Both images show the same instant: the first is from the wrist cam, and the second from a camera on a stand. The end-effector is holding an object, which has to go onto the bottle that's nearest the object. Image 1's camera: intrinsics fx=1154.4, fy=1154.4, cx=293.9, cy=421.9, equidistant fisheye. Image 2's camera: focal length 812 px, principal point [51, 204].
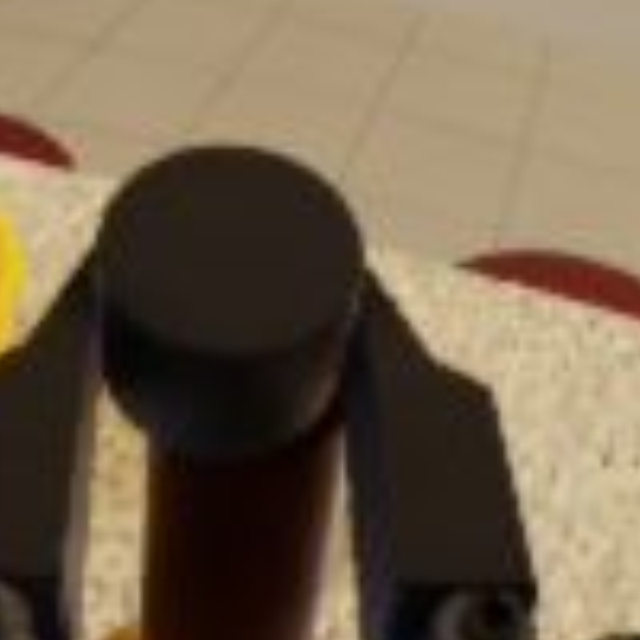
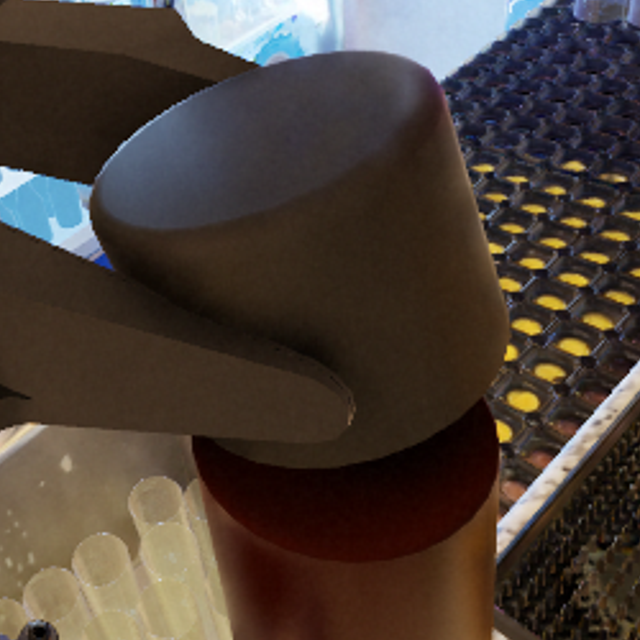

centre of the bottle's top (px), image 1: [253, 375]
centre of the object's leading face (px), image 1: [219, 352]
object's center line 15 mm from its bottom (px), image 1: [226, 285]
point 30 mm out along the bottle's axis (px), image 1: [273, 193]
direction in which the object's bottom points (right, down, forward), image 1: [-0.11, 0.48, 0.87]
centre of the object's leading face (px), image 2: [331, 341]
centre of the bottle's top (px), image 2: [334, 420]
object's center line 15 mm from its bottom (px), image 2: [280, 217]
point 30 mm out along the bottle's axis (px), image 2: [310, 162]
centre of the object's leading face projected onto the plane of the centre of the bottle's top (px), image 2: [334, 380]
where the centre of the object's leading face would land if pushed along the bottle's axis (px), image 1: [217, 382]
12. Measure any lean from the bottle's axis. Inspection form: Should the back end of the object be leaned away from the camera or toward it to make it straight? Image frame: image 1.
The back end should be leaned 14° away from the camera.
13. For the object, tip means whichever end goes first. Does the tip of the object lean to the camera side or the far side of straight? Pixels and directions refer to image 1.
It leans to the far side, by 14°.
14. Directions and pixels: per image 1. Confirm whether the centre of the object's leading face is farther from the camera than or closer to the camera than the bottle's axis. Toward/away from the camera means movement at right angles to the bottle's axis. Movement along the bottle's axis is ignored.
closer
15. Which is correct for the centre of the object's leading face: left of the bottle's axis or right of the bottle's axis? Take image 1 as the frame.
left
